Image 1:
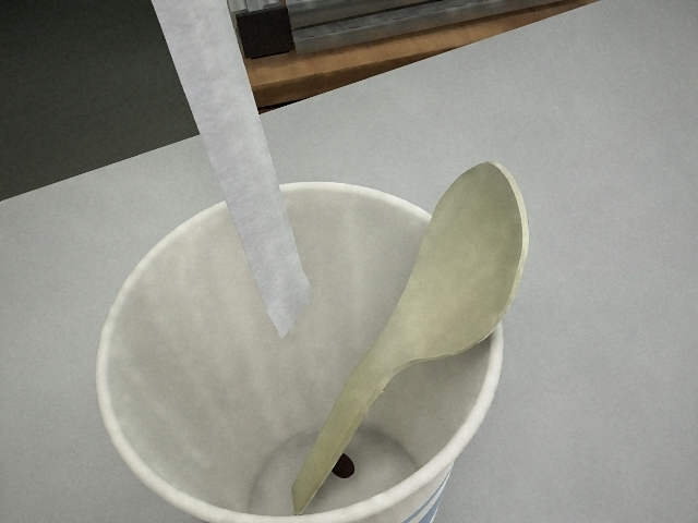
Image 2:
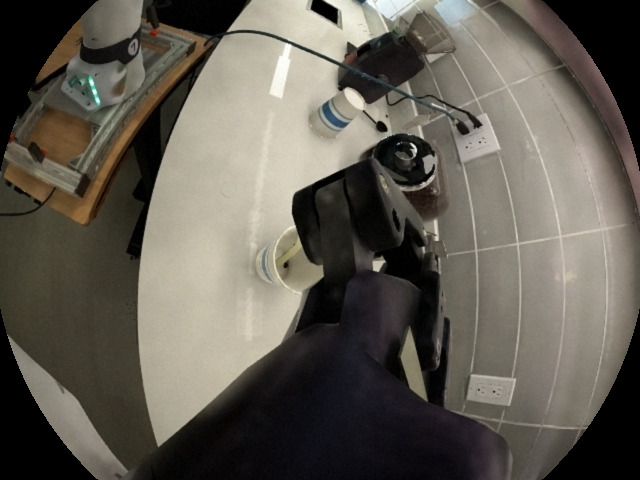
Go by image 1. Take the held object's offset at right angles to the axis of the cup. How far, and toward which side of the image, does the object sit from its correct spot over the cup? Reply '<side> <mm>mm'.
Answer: right 0.6mm
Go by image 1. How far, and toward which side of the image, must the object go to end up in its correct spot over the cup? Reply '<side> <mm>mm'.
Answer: left 0.6mm
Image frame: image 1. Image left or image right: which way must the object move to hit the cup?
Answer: Image left
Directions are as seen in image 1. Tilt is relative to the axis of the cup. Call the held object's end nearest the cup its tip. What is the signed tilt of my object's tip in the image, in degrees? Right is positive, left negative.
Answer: 3°
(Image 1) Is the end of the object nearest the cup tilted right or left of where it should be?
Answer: right
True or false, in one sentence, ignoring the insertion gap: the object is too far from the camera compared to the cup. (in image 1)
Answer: True, it is too far from the camera.
